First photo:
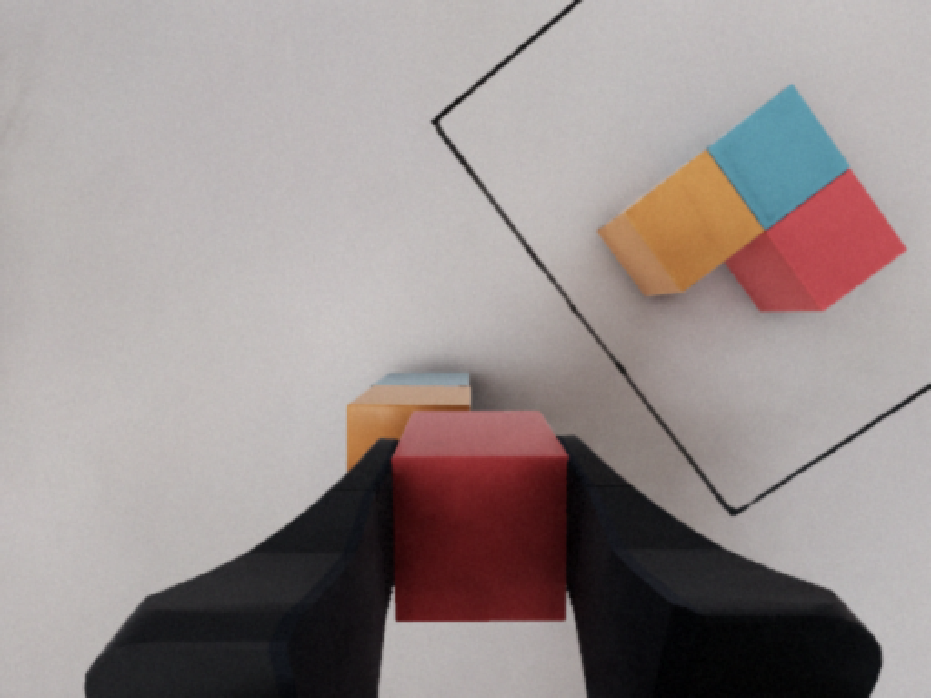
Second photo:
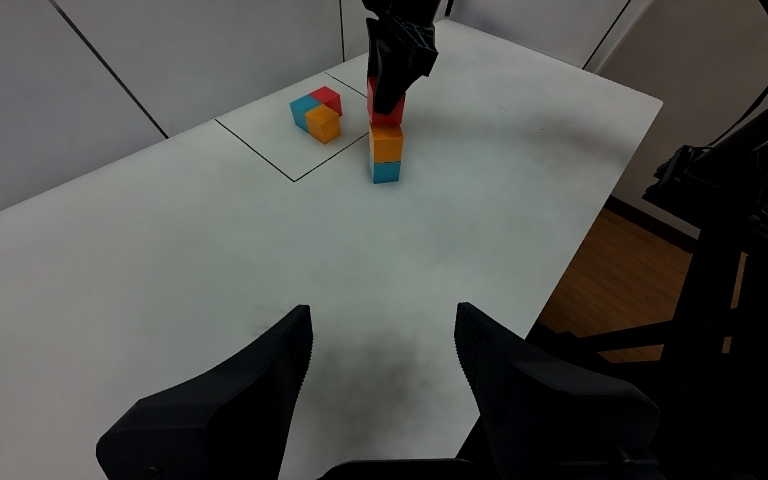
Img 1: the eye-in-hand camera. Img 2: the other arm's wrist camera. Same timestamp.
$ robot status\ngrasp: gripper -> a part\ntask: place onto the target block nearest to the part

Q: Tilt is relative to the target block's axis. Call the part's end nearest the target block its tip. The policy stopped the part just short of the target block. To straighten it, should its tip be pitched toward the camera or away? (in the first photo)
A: Its tip should be pitched away from the camera.
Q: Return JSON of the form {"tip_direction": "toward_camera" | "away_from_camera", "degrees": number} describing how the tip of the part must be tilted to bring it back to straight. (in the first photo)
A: {"tip_direction": "away_from_camera", "degrees": 3}
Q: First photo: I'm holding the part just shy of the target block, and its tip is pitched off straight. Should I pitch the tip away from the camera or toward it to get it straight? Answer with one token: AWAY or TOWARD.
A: AWAY
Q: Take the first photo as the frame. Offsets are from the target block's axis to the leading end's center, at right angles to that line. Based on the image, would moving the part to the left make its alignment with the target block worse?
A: No
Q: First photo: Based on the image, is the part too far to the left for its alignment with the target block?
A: No
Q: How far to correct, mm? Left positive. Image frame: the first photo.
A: 21.9 mm
